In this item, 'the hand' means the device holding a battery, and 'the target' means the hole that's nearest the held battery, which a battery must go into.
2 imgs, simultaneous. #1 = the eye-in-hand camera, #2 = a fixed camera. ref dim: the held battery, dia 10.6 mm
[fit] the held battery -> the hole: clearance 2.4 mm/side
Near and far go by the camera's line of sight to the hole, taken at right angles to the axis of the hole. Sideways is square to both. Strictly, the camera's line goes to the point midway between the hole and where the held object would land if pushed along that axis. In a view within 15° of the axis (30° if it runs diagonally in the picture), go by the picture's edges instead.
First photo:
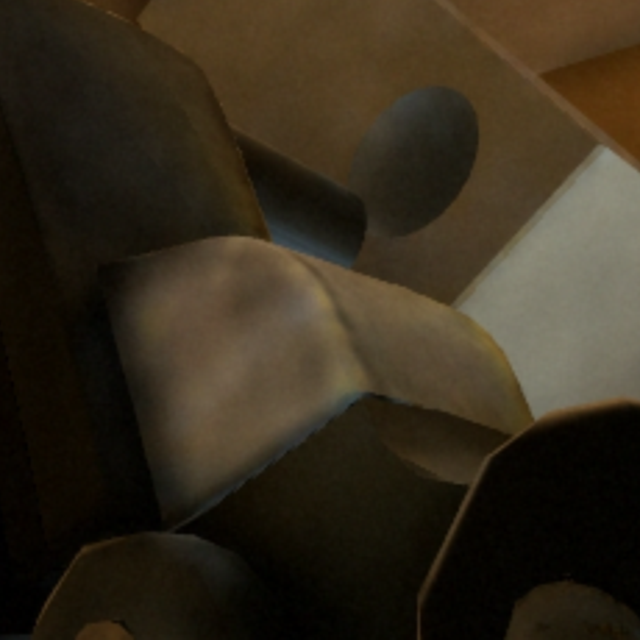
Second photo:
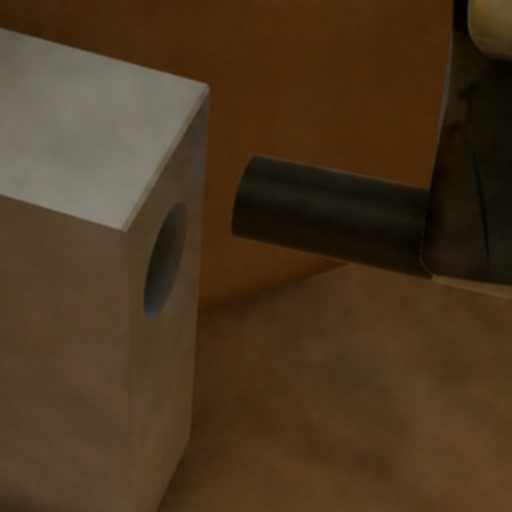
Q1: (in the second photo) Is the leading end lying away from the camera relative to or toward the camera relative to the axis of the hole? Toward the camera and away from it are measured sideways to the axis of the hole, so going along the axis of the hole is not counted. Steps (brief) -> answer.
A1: The second photo: leading end at [241, 195], hole at [165, 262]
The first photo: leading end at [323, 242], hole at [410, 161]
Let g be the gap along the axis, d the offset away from the second photo's camera, and s the offset downward in the second photo
s ≈ -10.4 mm
In the second photo it looks 7.1 mm out along the axis: 0.97 g + 0.25 d + 0.01 s = 7.1
In the first photo it looks 10.1 mm across the axis (down is positive): 0.59 d - 0.81 s = 10.1
Solving: g = 6.7 mm, d = 2.8 mm
Answer: away
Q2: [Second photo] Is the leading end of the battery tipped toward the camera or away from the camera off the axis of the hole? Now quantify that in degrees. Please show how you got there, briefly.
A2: If it were straight, the battery would be seen about 79° from end-on
It's seen about 76° from end-on
Its tail end leans 79 - 76 = 3° toward the camera, so its leading end points away from the camera
Answer: away, 3°
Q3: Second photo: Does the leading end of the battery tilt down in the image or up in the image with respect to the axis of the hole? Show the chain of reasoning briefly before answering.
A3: Leading end at [241, 195]
20 mm back along its center line: [396, 229]
If it were straight, that would be at [394, 239]
The difference has a component of 9.9 px up in the image
At about 8.6 px/mm, that's 9.9 / 8.6 = 1.2 mm
Its tail end leans asin(1.2 / 20) = 3° that way, so its leading end points down in the image
Answer: down
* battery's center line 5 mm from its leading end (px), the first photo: [285, 223]
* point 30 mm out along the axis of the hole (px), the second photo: [392, 330]
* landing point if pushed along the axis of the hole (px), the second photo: [192, 181]
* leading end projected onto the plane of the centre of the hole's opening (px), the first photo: [372, 269]
